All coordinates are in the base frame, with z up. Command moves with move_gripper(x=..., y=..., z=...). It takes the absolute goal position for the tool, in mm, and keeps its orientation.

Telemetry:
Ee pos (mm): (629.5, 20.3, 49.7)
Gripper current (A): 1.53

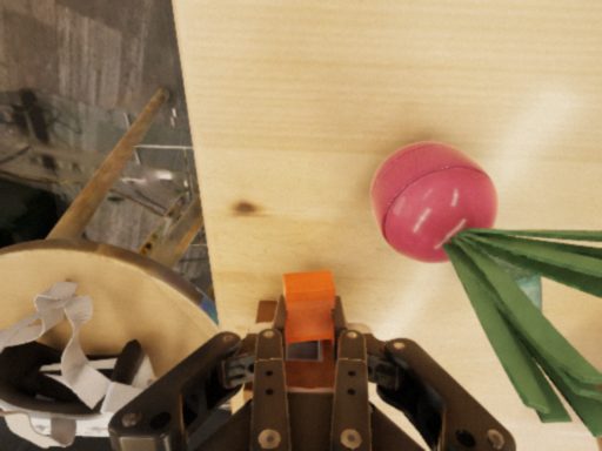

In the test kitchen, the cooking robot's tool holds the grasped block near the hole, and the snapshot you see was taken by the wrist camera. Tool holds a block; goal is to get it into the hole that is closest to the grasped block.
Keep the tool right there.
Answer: move_gripper(x=629.5, y=20.3, z=49.7)
